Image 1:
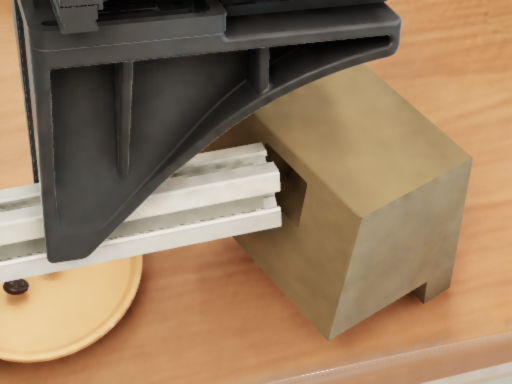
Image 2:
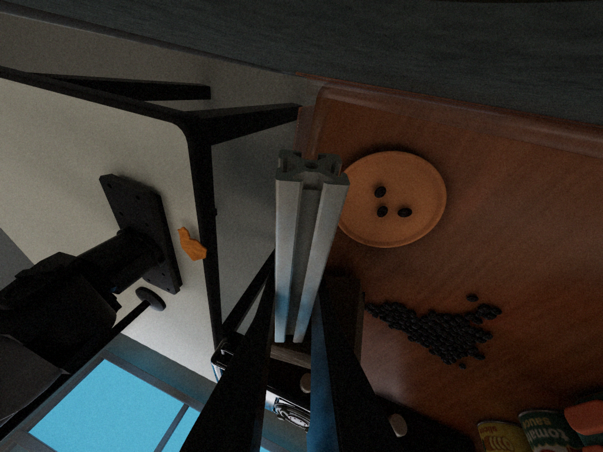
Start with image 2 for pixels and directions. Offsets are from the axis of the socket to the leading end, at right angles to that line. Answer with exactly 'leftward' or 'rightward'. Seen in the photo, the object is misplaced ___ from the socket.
leftward
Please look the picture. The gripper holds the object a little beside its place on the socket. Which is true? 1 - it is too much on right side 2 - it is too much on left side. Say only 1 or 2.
2
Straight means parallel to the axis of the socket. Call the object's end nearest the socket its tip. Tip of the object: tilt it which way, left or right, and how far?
21° to the right
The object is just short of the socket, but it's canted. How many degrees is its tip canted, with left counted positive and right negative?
+21°
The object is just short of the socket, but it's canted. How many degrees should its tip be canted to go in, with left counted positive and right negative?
-21°
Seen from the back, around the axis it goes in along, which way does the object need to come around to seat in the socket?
Clockwise
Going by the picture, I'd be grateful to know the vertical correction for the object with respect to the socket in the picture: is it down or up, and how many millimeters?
Up, 4.2 mm
